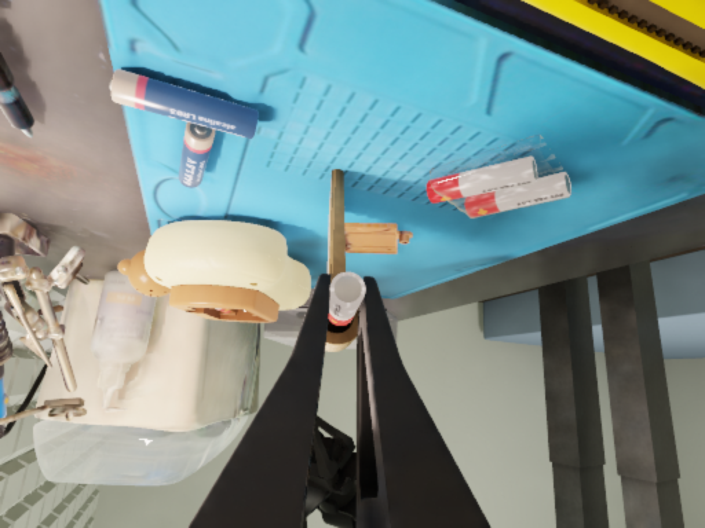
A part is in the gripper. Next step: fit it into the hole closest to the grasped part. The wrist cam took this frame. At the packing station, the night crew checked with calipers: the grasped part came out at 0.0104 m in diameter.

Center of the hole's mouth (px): (337, 316)
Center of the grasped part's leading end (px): (340, 313)
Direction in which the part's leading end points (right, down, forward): [-0.08, 0.27, 0.96]
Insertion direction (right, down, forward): [-0.08, 0.27, 0.96]
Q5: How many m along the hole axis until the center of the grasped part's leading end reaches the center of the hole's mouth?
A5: Can't tell exactly from nearly end-on: roughly 0.0000 to 0.0140 m. A look from the side would settle it.
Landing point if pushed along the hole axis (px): (340, 313)
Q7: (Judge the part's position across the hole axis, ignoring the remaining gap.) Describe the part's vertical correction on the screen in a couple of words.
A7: Move it down
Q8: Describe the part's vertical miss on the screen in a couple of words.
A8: Too far up
